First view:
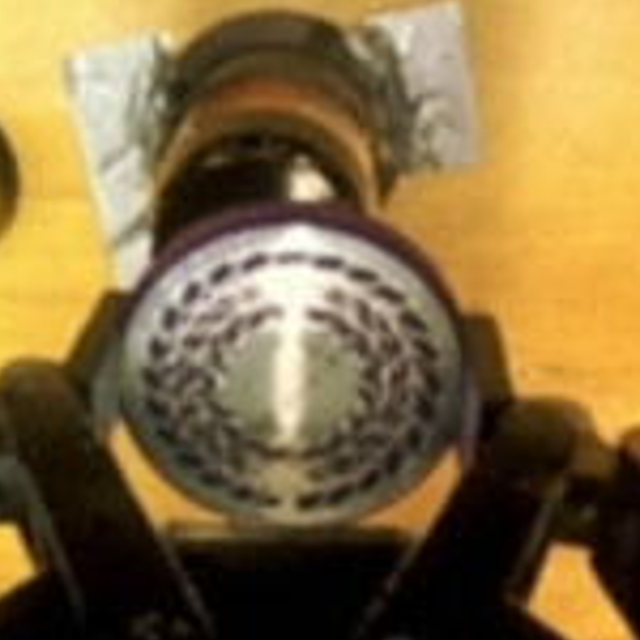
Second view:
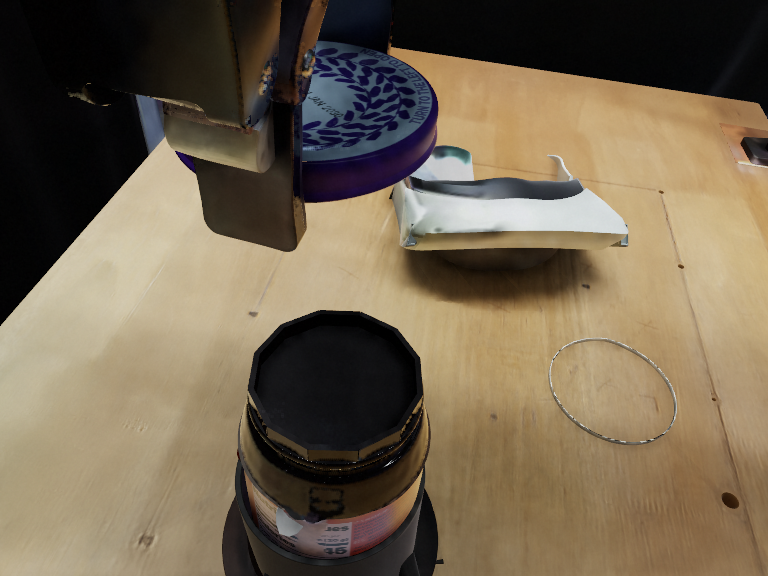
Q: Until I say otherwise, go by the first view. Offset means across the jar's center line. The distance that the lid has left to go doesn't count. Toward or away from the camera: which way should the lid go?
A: Away from the camera

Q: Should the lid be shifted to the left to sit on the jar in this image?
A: Yes

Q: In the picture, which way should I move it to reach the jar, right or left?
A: left

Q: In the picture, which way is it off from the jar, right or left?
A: right

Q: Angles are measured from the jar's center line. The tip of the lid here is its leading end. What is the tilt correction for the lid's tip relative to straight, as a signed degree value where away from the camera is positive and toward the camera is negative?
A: -2°

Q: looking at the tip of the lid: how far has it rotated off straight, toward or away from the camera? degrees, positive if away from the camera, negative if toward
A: +2°
